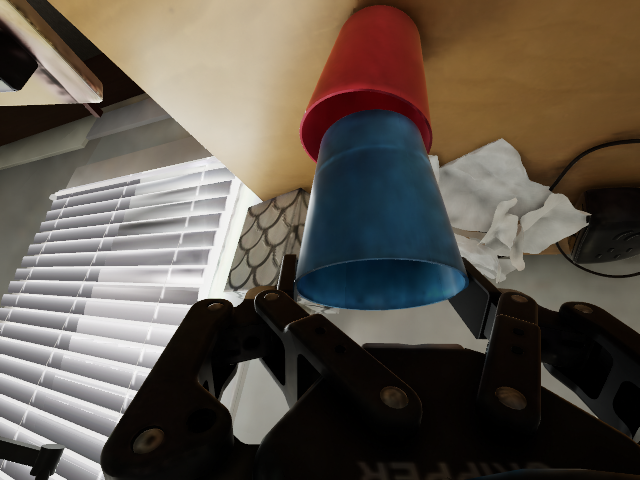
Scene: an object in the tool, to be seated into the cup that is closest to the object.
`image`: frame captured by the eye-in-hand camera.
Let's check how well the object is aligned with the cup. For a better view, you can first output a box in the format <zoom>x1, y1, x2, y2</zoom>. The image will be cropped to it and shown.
<zoom>170, 0, 550, 380</zoom>
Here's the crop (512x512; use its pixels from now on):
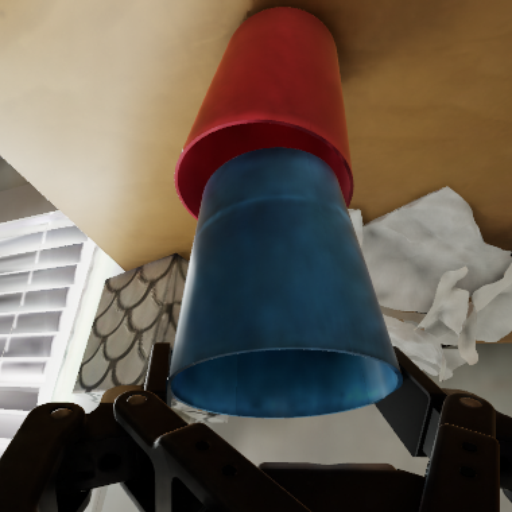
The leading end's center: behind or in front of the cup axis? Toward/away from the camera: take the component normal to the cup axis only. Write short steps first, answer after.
Leading end at (269, 199), cup at (260, 193)
Gap along the axis ≈ 6.2 mm
Pushed straight in, it lands at (270, 188)
Its miss has a component of 5.9 px toward the viewer
Scale that way ≈ 1.6 px/mm
Offset = 5.9 / 1.6 = 3.7 mm
So: in front
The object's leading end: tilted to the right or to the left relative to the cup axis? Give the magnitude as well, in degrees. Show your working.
Leading end at (269, 199)
50 mm back along its center line: (275, 303)
If it were straight, that would be at (254, 304)
The difference has a component of 19.8 px to the right
At about 2.7 px/mm, that's 19.8 / 2.7 = 7.3 mm
Its back end leans asin(7.3 / 50) = 8° that way, so its leading end points to the left
So: left, 8°
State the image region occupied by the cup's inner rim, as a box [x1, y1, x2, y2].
[178, 123, 350, 242]
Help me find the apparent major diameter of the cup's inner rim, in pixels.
172 px
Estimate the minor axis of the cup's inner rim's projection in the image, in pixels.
119 px
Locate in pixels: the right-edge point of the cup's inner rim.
(347, 202)
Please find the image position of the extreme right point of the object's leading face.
(337, 199)
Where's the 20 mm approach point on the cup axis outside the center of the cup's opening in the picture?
(255, 230)
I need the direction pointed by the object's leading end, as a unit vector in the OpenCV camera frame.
[0.02, -0.90, 0.44]
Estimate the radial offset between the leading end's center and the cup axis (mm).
5.4 mm
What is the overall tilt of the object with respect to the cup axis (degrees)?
9°
